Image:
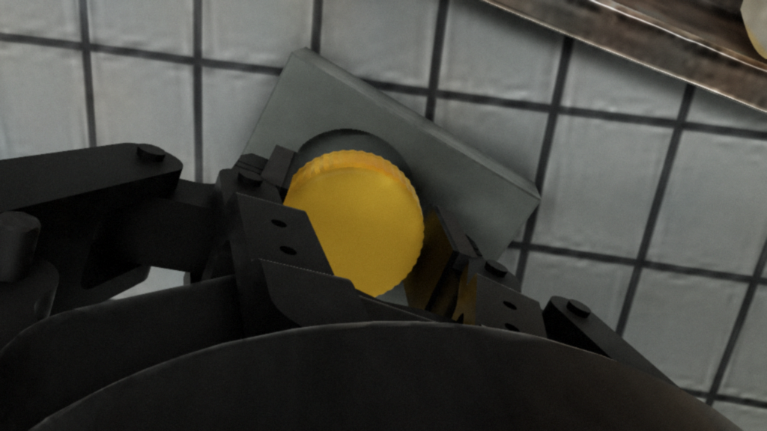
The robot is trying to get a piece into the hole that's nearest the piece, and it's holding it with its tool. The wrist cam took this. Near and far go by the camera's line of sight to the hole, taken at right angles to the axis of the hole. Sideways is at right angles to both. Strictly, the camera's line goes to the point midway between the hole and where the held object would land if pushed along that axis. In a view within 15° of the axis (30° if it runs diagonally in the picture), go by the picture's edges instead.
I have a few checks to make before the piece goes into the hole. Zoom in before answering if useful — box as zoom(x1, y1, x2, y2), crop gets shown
zoom(240, 20, 500, 280)
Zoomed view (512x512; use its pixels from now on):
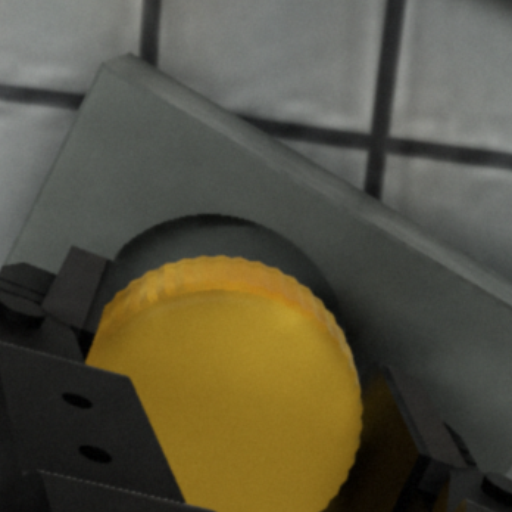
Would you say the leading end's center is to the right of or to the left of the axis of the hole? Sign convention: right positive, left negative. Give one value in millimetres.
3.3
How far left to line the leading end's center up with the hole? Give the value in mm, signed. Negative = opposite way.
3.3
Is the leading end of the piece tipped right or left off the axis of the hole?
Left
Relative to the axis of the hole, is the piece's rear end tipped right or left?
Right
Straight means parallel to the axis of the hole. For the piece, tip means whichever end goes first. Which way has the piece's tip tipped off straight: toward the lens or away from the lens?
Away from the lens, by 5°.
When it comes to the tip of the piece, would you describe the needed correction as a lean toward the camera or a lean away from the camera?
Toward
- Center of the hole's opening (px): (214, 345)
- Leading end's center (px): (216, 392)
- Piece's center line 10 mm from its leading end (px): (217, 417)
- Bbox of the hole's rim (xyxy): [84, 214, 346, 466]
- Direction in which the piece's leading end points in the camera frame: [-0.07, -0.34, 0.94]
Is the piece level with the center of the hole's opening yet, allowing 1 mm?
No
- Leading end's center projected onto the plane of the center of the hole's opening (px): (235, 349)
